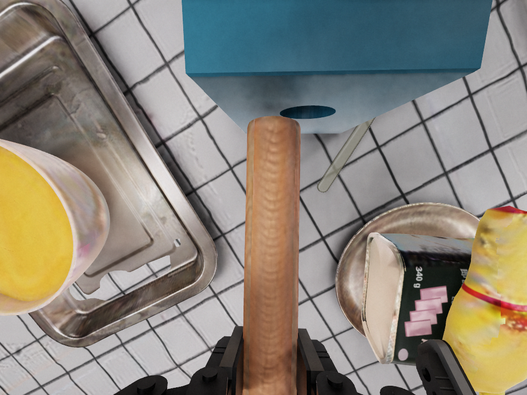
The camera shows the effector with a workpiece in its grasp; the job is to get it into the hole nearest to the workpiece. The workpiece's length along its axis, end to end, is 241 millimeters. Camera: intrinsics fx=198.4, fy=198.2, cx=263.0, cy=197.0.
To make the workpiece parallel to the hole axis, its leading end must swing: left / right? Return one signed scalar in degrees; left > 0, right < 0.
-0.4
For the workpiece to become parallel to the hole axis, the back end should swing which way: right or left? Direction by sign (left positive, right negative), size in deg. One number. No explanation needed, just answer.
0.4
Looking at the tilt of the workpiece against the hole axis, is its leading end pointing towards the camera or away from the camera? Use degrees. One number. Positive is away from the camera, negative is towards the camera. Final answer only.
9.4
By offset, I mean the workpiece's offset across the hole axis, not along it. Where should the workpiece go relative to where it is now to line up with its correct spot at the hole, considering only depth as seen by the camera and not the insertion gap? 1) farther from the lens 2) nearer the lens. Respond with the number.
1
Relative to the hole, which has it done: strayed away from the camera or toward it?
toward
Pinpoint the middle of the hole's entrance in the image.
(307, 113)
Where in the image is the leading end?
(273, 124)
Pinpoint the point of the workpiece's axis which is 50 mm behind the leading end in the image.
(271, 227)
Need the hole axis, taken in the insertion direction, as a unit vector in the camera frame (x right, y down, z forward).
[0.01, -0.99, -0.17]
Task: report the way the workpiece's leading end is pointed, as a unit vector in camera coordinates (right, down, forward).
[0.02, -1.00, -0.01]
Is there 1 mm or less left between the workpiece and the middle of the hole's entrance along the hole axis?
no
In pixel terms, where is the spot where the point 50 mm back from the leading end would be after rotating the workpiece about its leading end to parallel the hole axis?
(272, 223)
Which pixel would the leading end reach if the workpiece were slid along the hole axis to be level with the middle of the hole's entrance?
(273, 112)
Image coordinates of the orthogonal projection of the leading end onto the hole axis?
(306, 125)
